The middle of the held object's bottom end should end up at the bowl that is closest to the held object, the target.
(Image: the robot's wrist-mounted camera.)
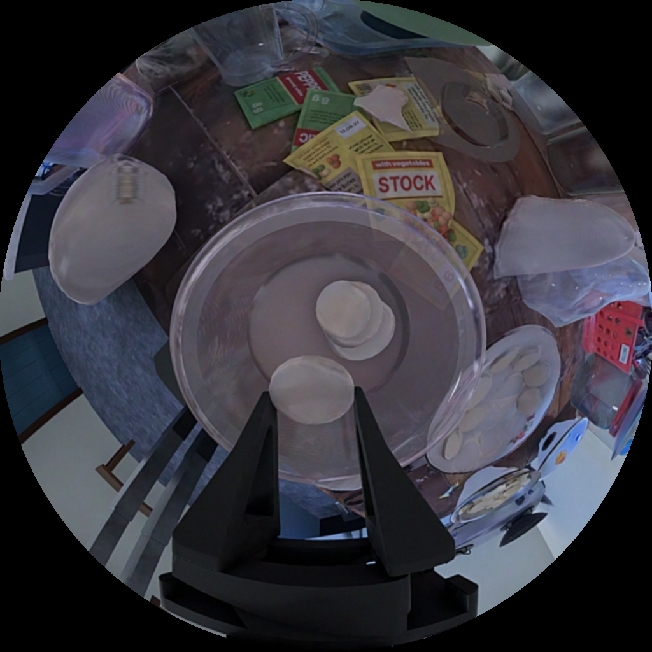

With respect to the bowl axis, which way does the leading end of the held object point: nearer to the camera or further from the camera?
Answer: Nearer
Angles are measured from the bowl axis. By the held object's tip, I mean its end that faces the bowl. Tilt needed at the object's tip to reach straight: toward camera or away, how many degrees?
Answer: Away, 9°
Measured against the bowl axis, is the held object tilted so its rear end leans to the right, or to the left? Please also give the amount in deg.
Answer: Right, 1°
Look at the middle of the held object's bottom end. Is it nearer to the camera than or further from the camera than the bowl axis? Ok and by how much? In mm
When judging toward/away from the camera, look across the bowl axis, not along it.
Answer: Nearer, 0.4 mm
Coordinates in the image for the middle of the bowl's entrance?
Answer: x=328, y=385
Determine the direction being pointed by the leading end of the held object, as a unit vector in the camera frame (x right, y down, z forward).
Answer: [0.00, -0.45, 0.90]
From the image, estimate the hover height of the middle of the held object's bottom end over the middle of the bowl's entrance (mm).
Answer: 5.4 mm
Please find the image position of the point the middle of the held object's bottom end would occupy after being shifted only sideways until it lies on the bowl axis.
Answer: x=328, y=391
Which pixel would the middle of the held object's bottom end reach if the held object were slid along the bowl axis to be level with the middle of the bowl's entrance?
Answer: x=312, y=384
